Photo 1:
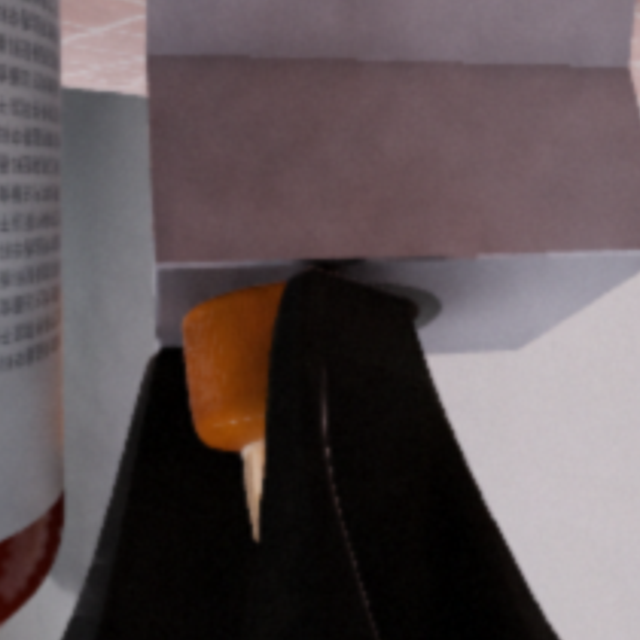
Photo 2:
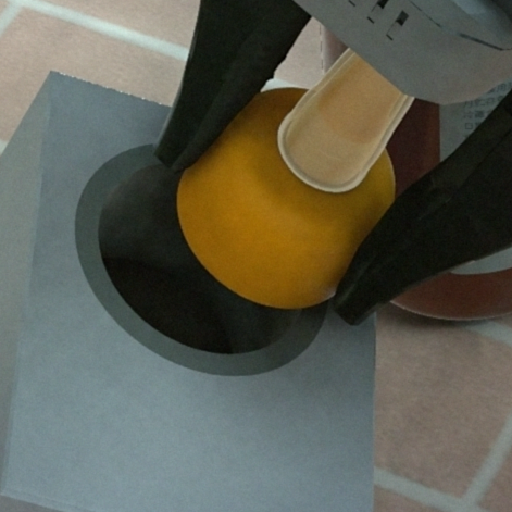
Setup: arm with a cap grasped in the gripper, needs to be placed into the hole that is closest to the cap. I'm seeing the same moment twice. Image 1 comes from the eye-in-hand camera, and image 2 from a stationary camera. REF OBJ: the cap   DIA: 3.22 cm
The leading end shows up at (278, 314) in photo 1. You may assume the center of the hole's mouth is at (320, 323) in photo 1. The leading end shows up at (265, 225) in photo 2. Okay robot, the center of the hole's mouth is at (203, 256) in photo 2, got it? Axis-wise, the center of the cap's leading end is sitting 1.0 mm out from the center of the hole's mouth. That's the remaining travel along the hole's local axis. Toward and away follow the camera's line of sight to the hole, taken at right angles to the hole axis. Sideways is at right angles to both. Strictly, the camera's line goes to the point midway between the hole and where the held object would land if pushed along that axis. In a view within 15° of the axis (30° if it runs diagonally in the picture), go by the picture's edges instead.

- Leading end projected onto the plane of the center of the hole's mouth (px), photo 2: (262, 228)
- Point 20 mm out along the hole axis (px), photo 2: (252, 188)

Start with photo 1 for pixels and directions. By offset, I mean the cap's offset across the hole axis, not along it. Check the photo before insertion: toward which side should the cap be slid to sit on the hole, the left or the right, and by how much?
The right, 7.1 mm

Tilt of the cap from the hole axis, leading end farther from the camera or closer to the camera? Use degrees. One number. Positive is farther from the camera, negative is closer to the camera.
+1

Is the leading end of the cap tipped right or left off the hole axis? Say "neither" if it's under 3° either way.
neither
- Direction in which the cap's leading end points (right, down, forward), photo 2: [-0.35, 0.55, 0.76]
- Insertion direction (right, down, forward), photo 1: [-0.11, -0.95, 0.30]

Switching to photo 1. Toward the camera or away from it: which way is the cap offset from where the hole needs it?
Toward

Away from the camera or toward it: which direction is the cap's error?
Toward the camera.
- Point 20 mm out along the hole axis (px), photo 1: (331, 432)
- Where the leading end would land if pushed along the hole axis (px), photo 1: (278, 308)
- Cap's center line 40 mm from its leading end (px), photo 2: (375, 89)
